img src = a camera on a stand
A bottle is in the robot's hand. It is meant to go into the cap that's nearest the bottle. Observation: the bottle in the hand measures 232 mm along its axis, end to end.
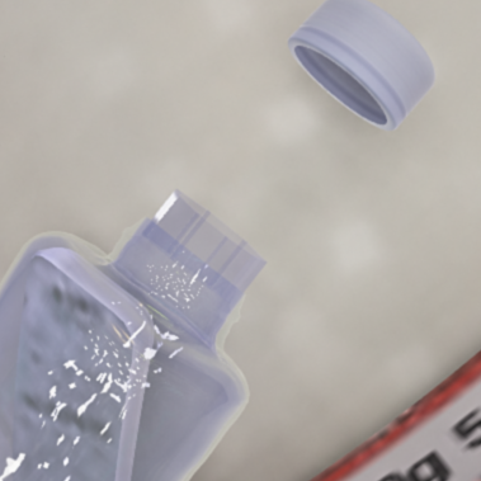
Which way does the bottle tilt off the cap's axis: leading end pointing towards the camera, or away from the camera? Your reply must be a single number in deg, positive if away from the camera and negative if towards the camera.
+14
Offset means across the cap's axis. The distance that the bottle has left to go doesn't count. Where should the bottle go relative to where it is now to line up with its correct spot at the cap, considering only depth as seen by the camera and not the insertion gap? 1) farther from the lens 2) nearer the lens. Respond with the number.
1
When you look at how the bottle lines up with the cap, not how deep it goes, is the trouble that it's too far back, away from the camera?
No
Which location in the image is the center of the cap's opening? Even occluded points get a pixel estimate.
(340, 85)
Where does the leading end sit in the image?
(219, 225)
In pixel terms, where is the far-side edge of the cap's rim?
(333, 93)
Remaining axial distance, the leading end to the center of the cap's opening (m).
0.0398 m
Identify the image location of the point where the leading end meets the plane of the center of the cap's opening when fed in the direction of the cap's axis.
(342, 78)
